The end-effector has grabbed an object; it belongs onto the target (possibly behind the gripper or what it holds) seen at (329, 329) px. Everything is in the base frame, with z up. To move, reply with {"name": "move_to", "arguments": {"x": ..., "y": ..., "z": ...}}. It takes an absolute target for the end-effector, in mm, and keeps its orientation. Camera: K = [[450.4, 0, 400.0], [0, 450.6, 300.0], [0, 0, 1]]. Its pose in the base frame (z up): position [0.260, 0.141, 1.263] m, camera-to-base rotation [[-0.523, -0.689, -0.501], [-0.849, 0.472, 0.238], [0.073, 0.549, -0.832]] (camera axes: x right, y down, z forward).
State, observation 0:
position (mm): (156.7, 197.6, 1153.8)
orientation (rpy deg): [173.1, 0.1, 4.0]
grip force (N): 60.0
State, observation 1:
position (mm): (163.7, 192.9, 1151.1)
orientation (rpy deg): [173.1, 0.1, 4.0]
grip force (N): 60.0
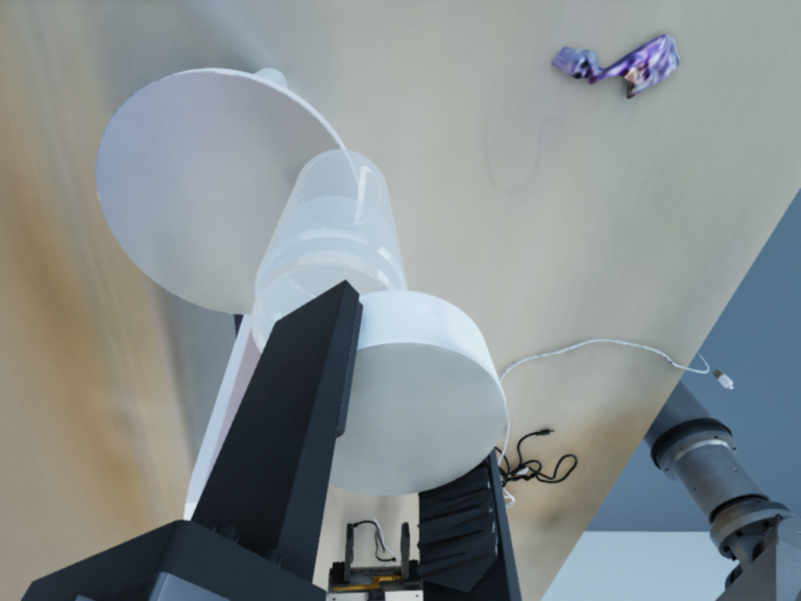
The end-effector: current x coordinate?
163.7

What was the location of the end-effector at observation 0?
(156.7, 197.6, 1153.8)

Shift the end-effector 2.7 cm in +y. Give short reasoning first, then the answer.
Now at (163.7, 192.9, 1151.1)
Move by (0.0, 27.0, 0.0)
x: 163.7 + 0.0 = 163.7
y: 192.9 + 27.0 = 219.9
z: 1151.1 + 0.0 = 1151.1
Answer: {"name": "move_to", "arguments": {"x": 163.7, "y": 219.9, "z": 1151.1}}
